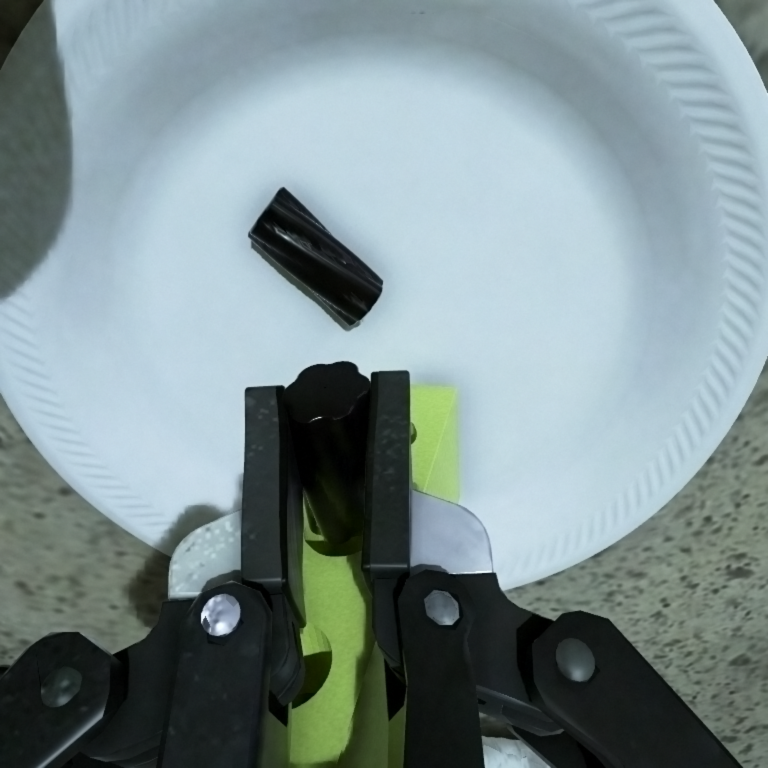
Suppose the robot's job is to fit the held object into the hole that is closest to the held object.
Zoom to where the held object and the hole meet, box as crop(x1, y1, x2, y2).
crop(170, 300, 500, 630)
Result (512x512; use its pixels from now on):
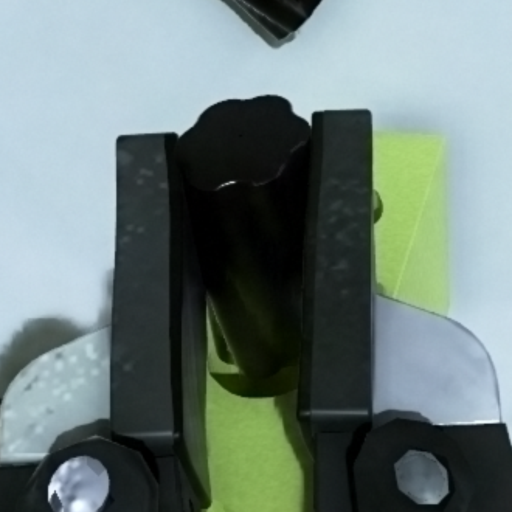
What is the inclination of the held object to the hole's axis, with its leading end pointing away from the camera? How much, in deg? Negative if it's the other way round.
13.1
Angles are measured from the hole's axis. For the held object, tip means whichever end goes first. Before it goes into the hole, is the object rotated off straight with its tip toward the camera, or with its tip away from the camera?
It's rotated with its tip away from the camera.
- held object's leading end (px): (270, 334)
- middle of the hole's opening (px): (269, 349)
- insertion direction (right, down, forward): [0.09, 0.85, 0.53]
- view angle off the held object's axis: 33.3°
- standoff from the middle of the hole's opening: 3.0 mm
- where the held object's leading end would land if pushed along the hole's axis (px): (272, 349)
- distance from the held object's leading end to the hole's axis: 0.5 mm
